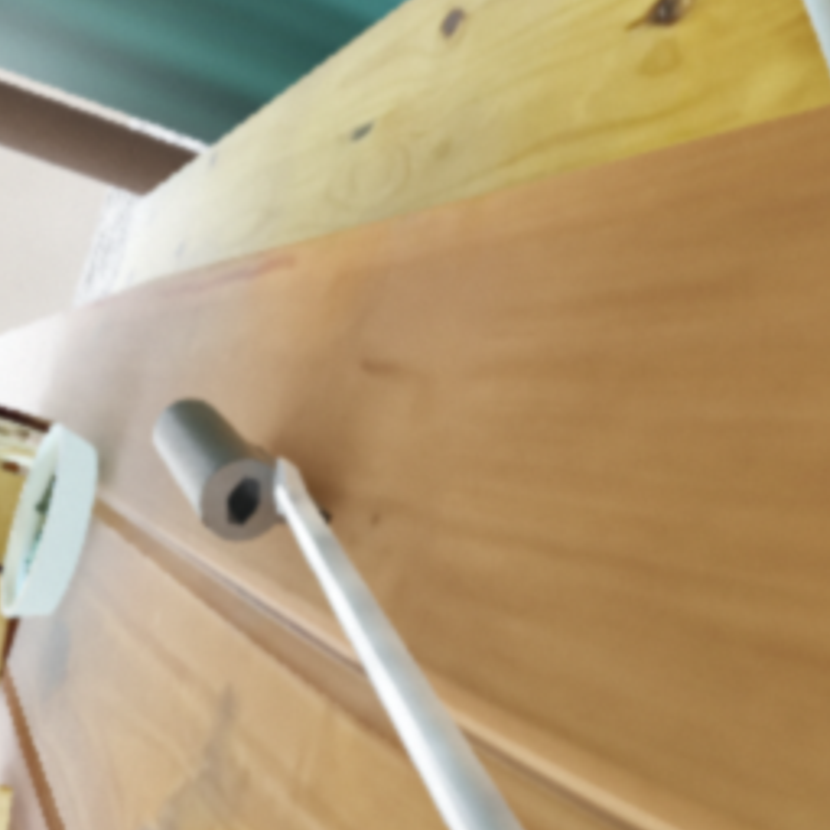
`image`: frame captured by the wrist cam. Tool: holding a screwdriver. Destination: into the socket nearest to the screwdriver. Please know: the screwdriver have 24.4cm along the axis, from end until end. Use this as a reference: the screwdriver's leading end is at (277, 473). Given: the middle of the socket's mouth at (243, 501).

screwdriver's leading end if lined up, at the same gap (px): (243, 502)
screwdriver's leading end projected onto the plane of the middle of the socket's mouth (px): (277, 472)
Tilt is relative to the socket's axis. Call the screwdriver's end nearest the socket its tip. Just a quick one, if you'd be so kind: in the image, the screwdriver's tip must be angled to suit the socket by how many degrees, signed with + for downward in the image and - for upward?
-3°
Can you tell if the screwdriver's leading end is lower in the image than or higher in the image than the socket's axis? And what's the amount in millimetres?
6.1 mm higher
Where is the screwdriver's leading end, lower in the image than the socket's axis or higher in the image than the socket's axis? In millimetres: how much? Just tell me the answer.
6.1 mm higher
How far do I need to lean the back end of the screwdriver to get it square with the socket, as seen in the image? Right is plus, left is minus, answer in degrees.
9°
